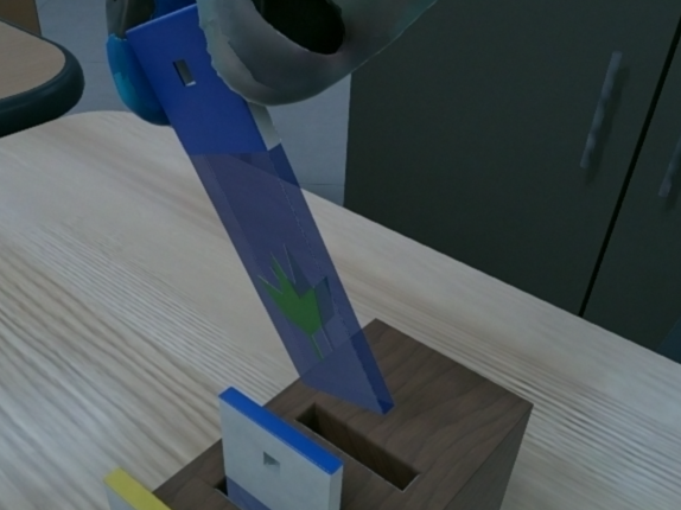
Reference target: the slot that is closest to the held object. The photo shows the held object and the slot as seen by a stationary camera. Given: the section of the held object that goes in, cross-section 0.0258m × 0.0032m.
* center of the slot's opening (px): x=356, y=444
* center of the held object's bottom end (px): x=346, y=394
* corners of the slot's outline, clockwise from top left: x=296, y=419, x=315, y=403, x=421, y=471, x=403, y=491
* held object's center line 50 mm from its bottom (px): x=240, y=170
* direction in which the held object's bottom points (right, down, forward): [0.36, 0.81, 0.47]
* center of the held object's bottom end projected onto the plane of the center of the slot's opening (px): x=343, y=438
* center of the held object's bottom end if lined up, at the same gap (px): x=361, y=401
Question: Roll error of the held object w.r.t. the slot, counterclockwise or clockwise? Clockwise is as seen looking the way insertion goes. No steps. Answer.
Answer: clockwise
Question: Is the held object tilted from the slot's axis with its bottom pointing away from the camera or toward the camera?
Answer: toward
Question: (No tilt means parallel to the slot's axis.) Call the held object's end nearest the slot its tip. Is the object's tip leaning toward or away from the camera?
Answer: It's leaning toward the camera.
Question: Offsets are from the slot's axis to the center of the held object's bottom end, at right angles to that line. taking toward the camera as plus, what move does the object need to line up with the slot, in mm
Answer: +1.4 mm
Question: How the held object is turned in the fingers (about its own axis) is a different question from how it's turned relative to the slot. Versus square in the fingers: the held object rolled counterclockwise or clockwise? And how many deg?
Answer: 0 degrees
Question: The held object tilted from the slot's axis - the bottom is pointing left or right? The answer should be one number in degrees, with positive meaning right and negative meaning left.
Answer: 25
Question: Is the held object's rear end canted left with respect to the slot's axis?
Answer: yes
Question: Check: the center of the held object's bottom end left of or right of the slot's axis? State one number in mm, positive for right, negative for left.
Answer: -3.0
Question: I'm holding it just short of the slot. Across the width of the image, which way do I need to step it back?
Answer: To the right.
